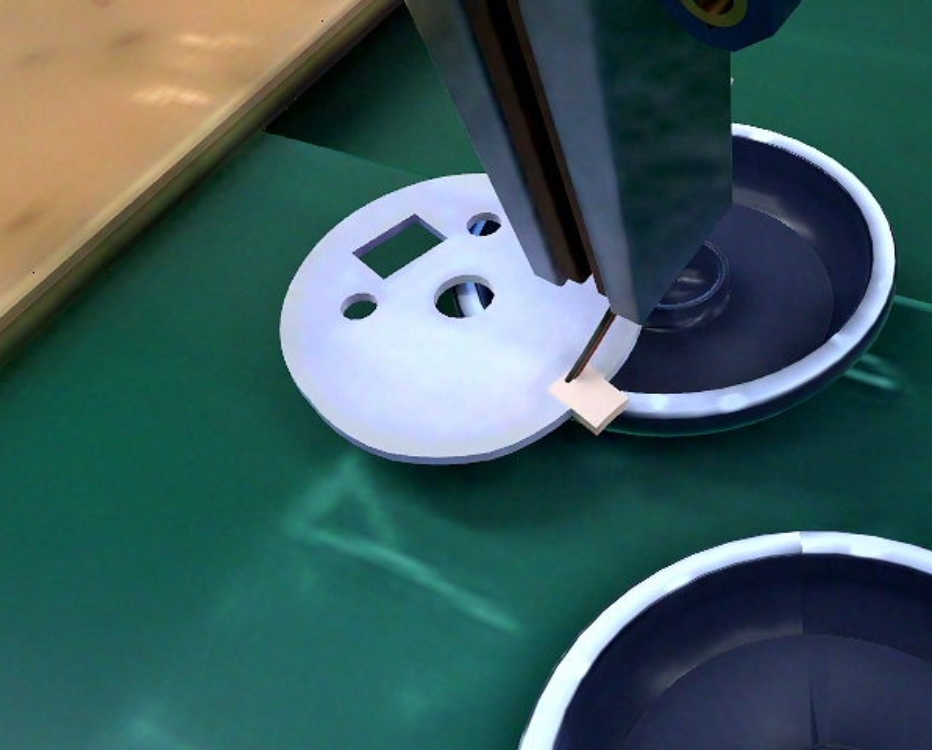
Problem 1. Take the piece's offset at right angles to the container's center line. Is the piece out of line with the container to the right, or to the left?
left
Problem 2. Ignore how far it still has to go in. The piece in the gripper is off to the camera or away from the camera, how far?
To the camera, 10 mm.
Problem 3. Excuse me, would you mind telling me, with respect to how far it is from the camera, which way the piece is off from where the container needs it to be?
Too near the camera
